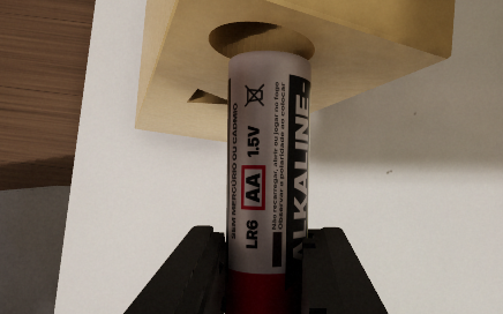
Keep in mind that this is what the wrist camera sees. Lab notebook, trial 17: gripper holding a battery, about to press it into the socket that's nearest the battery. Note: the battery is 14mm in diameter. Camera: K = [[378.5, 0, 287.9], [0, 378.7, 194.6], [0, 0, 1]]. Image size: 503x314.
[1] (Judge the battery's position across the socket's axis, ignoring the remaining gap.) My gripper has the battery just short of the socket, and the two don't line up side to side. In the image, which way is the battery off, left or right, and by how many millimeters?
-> Right, 1.5 mm
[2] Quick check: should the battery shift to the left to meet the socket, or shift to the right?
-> It should shift to the left.
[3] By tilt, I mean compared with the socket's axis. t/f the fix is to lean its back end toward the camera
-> true
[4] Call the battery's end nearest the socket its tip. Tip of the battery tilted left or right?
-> Left
